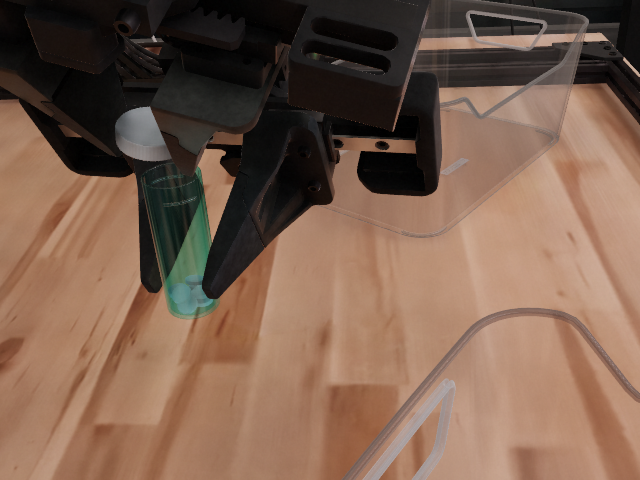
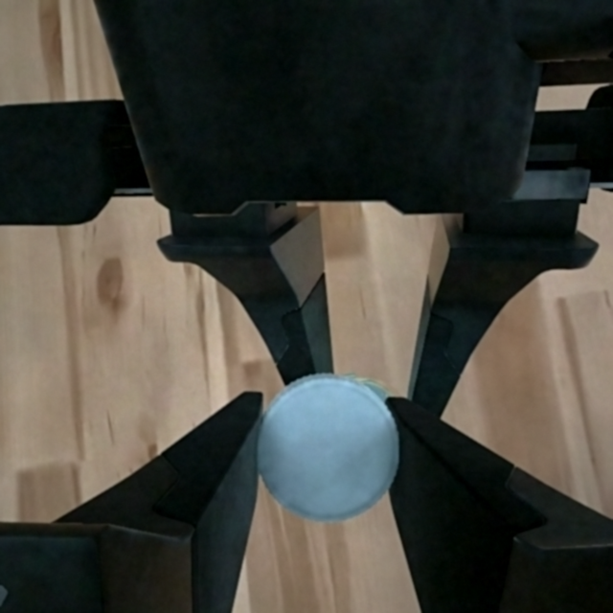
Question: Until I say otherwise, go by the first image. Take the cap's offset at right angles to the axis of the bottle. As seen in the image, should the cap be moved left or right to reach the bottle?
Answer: Right
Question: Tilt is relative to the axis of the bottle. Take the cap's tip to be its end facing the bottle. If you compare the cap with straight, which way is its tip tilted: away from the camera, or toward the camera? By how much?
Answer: Away from the camera, 12 degrees
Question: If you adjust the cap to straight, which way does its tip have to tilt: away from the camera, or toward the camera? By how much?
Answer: Toward the camera, 12 degrees
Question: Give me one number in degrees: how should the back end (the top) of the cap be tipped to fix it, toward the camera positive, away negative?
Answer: -12°
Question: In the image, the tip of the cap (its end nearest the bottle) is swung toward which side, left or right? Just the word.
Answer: left
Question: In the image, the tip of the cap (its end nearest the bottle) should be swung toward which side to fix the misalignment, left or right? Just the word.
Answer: right
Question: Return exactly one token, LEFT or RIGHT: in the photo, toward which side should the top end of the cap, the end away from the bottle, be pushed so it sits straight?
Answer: LEFT
